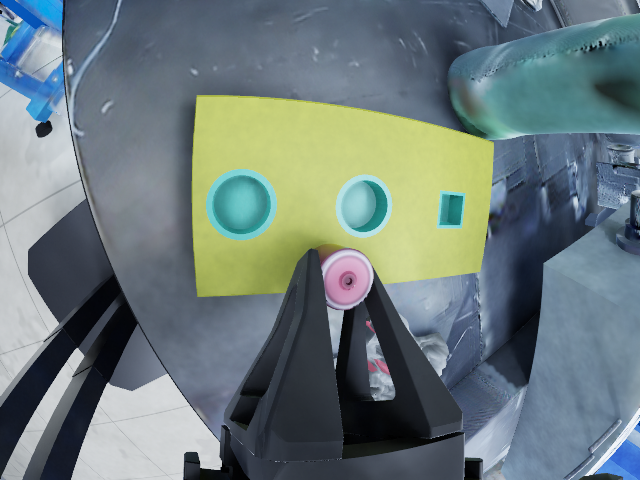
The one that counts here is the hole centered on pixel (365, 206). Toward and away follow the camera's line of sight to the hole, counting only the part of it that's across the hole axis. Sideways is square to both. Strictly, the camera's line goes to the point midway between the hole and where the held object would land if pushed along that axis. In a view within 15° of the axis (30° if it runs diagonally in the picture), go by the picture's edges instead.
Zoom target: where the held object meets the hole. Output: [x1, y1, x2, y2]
[240, 130, 470, 360]
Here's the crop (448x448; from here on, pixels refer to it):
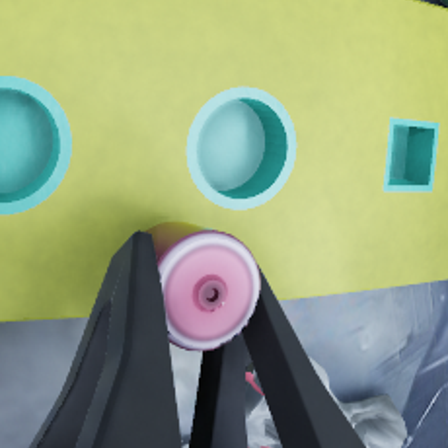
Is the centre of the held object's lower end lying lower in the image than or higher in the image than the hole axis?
Lower
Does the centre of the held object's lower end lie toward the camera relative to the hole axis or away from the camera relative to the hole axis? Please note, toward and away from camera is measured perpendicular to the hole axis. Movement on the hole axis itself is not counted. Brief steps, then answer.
Leading end at (173, 275), hole at (244, 149)
Gap along the axis ≈ 11.9 mm
Pushed straight in, it lands at (157, 260)
Its miss has a component of 27.0 px toward the camera
Scale that way ≈ 3.53 px/mm
Offset = 27.0 / 3.53 = 7.6 mm
Answer: Toward
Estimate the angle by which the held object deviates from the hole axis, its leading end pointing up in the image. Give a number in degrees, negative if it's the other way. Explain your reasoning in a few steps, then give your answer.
Leading end at (173, 275)
20 mm back along its center line: (210, 293)
If it were straight, that would be at (206, 306)
The difference has a component of 12.7 px up in the image
At about 4.89 px/mm, that's 12.7 / 4.89 = 2.6 mm
Its tail end leans asin(2.6 / 20) = 7° that way, so its leading end points down in the image
Answer: -7
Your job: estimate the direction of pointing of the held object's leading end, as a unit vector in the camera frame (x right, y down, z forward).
[-0.34, -0.09, 0.93]
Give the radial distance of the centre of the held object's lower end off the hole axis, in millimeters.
36.4 mm
